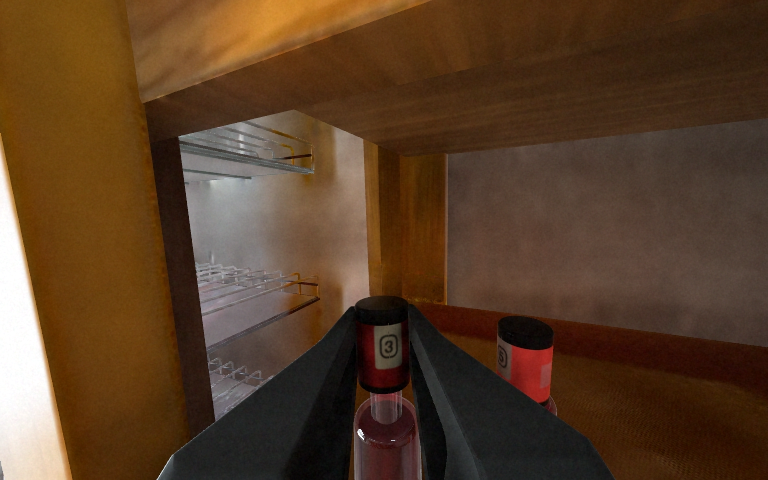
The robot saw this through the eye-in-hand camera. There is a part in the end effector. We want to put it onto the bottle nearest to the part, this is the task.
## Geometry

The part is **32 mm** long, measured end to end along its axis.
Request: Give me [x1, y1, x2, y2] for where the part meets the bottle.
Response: [350, 280, 480, 410]
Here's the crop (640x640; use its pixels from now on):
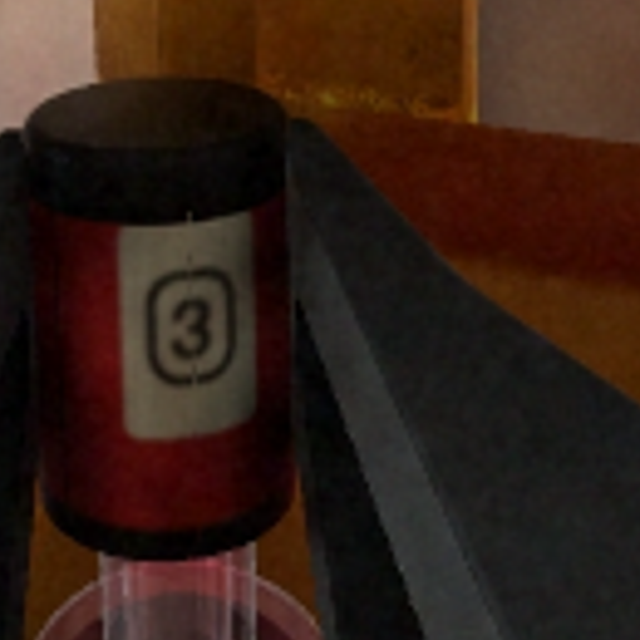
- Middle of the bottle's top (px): (176, 523)
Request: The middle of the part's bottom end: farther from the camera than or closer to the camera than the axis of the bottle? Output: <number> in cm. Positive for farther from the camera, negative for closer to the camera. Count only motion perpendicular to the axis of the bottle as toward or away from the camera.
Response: 0.0
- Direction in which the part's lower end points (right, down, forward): [0.03, 1.00, 0.07]
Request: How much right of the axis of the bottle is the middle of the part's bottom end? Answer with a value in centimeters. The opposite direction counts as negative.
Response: -0.1
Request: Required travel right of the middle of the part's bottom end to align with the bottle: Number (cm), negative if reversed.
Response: 0.1
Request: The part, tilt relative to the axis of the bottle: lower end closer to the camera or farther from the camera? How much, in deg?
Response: Closer, 4°
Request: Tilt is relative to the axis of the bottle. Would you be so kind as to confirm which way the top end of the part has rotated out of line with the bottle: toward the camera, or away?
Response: Away
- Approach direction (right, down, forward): [0.02, 0.99, 0.13]
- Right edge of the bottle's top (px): (254, 521)
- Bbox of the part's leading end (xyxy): [40, 411, 296, 562]
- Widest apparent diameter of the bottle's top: 155 px
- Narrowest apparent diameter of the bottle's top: 104 px
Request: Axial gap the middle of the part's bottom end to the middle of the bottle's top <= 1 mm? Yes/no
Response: No
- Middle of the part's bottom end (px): (168, 479)
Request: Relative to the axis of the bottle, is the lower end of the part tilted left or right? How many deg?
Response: 0°
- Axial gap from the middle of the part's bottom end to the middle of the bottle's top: 0.4 cm
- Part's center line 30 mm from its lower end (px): (156, 130)
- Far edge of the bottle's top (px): (175, 474)
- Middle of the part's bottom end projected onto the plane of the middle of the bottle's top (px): (169, 522)
